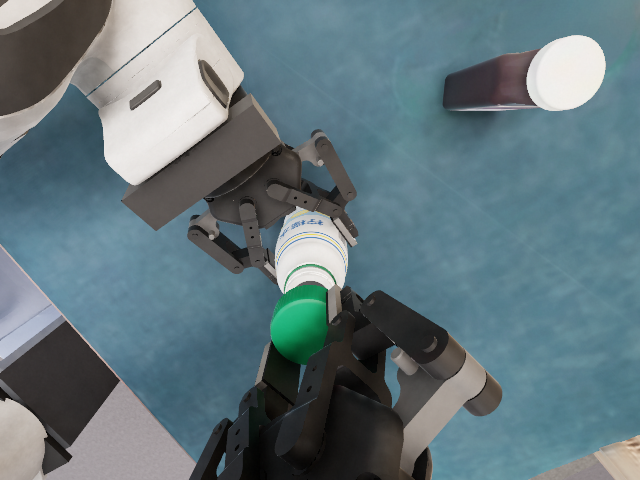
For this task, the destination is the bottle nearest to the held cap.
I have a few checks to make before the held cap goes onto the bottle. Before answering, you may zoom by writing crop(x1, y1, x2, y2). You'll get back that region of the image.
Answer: crop(250, 240, 390, 380)
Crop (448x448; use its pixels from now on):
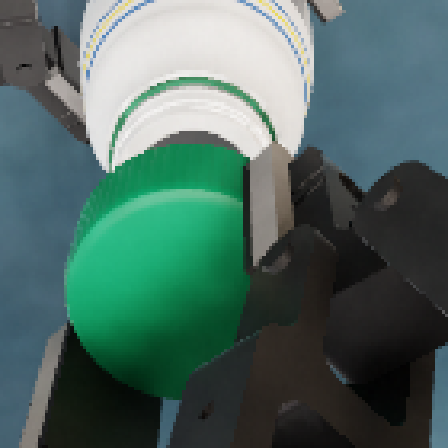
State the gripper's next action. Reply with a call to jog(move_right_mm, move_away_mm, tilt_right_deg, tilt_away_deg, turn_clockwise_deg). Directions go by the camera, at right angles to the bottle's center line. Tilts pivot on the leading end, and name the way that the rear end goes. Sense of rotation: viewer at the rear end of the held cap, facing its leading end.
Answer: jog(0.0, 6.5, 2, 0, 0)
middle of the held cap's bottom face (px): [192, 248]
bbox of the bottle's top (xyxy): [112, 112, 274, 259]
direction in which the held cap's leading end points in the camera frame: [0.03, -0.30, 0.95]
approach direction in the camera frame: [-0.01, -0.30, 0.95]
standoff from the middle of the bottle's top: 37.7 mm
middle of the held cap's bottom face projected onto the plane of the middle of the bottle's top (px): [194, 159]
